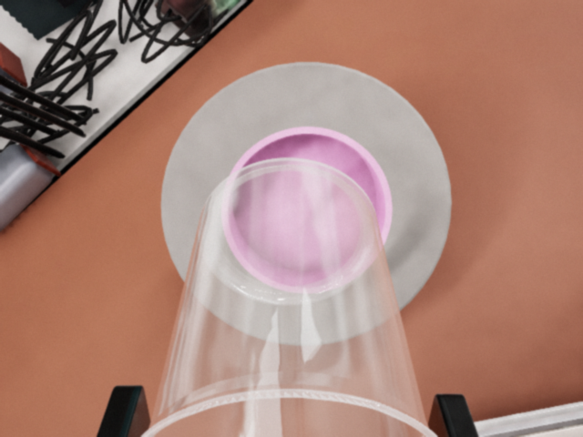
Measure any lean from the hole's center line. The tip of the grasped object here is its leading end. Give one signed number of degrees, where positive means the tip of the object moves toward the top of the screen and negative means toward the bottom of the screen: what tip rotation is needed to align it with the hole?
-21
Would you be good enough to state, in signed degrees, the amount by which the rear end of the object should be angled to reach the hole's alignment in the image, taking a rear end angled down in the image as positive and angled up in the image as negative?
-21°
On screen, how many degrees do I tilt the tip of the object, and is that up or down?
21°, down
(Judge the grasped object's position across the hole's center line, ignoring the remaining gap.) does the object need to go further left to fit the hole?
no
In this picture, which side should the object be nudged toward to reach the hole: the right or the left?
It should be nudged toward the right.
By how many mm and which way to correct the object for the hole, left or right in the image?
8.4 mm right
